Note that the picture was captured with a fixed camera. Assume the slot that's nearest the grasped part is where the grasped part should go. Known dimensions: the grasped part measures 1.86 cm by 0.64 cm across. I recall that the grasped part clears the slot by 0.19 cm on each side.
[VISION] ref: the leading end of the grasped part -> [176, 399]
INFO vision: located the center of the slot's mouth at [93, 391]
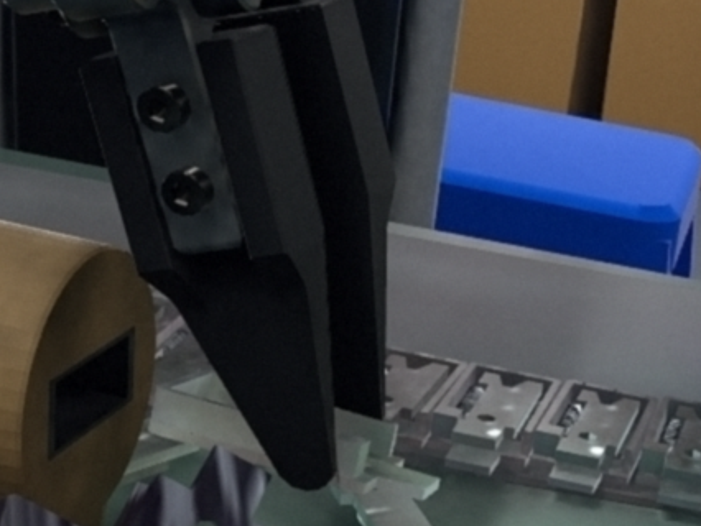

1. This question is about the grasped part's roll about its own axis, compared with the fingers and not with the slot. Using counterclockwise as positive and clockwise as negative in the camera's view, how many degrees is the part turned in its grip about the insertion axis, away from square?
-10.7°

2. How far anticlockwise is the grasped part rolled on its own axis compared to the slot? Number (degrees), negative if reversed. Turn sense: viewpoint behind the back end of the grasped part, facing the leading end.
-11.0

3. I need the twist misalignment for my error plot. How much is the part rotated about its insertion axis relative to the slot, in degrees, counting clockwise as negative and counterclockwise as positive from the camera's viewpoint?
-11.0°

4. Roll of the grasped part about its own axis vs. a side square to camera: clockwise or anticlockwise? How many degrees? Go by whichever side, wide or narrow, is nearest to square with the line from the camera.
Anticlockwise, 14.6°

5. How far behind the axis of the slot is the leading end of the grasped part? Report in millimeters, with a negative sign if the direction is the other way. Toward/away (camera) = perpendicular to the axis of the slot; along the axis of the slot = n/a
-4

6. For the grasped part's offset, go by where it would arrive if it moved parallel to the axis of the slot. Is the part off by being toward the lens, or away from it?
Toward the lens, 4 mm.

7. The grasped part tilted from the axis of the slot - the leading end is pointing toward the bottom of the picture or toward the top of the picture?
Up

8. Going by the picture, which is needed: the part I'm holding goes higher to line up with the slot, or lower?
lower
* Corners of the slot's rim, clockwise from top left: [55, 383], [129, 334], [127, 398], [54, 451]
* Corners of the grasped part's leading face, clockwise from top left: [154, 386], [206, 368], [197, 410], [145, 431]
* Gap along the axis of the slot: 14 mm
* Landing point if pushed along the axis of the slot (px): [83, 377]
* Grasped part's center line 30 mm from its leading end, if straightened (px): [382, 445]
